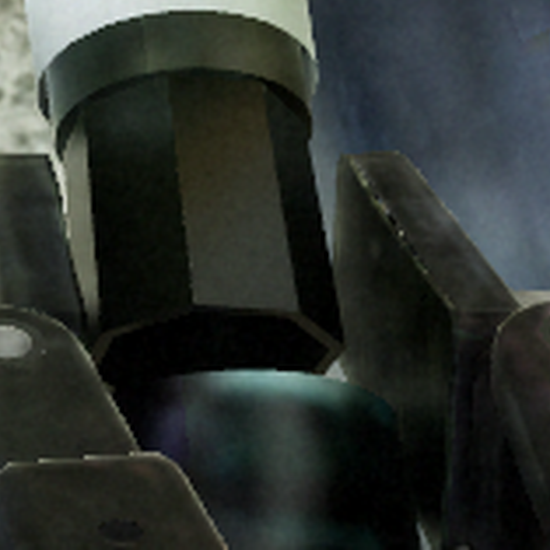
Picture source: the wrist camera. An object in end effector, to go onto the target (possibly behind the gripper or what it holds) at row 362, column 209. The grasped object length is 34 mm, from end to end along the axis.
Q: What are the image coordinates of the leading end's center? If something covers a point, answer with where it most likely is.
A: [223, 435]
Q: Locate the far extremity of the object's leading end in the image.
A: [230, 491]
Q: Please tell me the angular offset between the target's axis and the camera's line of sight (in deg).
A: 67°
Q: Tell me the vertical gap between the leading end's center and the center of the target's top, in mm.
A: 9 mm
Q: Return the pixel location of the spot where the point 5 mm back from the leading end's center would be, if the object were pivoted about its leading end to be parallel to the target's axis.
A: [230, 491]
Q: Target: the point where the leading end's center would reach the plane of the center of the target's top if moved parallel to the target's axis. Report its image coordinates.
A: [211, 337]
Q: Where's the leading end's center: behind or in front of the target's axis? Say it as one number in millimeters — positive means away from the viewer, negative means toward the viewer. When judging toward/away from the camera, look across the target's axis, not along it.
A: -6
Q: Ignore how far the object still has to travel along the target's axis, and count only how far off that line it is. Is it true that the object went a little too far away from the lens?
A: No
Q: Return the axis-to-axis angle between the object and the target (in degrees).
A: 1°
